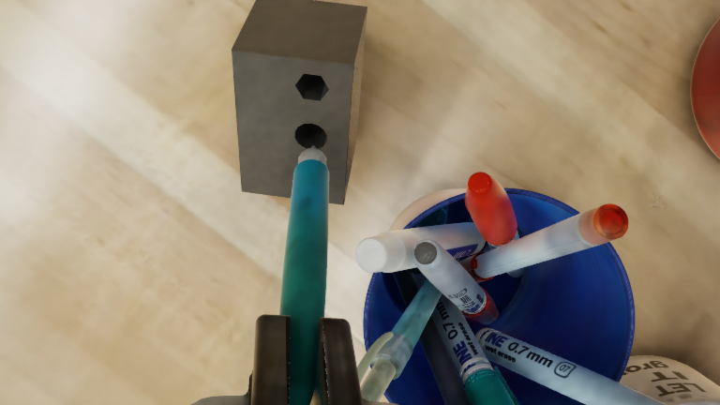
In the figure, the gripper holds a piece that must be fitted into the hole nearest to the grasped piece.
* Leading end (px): (313, 146)
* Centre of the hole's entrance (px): (310, 136)
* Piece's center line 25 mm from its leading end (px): (310, 194)
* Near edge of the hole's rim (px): (314, 124)
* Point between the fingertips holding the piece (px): (297, 354)
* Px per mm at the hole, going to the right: 3.1
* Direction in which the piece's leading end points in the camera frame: [-0.02, -0.61, 0.79]
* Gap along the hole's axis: 5.2 mm
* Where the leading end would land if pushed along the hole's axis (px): (316, 136)
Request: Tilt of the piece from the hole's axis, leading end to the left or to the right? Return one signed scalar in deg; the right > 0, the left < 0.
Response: -6.0
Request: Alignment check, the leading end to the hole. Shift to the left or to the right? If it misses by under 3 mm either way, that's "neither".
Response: neither
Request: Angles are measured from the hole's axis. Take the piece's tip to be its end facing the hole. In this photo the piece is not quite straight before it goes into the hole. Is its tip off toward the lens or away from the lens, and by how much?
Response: Away from the lens, 7.5°
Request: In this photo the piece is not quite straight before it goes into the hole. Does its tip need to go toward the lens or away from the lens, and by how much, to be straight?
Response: Toward the lens, 7.5°
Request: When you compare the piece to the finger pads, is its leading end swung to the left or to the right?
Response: Right
